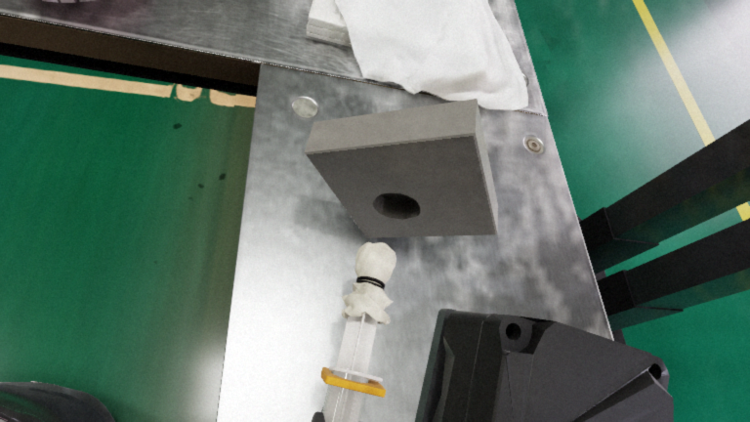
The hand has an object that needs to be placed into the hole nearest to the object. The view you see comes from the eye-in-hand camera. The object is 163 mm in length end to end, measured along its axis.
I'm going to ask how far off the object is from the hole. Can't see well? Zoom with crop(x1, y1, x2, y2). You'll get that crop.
crop(220, 110, 500, 390)
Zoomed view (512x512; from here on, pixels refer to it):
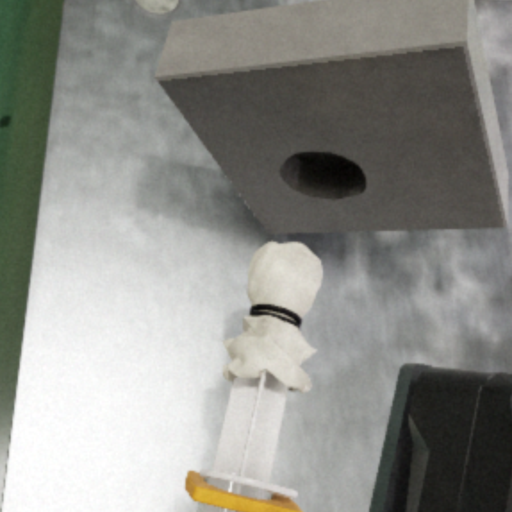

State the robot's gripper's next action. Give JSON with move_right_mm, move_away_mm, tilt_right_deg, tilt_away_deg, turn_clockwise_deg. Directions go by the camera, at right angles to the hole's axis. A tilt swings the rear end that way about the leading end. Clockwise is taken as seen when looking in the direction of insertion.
{"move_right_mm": 5.1, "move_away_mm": 0.5, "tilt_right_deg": 3, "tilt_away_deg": -7, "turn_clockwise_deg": 0}

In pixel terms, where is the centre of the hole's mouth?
(323, 177)

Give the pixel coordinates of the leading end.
(292, 246)

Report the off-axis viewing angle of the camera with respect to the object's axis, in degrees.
71

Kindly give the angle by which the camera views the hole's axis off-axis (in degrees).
58

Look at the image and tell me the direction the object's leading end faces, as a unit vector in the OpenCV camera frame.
[0.21, -0.89, 0.40]

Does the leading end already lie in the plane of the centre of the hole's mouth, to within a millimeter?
No

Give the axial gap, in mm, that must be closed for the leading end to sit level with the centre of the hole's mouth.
23.4 mm

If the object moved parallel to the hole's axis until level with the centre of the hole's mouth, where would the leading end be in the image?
(305, 173)

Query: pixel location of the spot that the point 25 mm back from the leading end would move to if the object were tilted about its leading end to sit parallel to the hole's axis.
(277, 335)
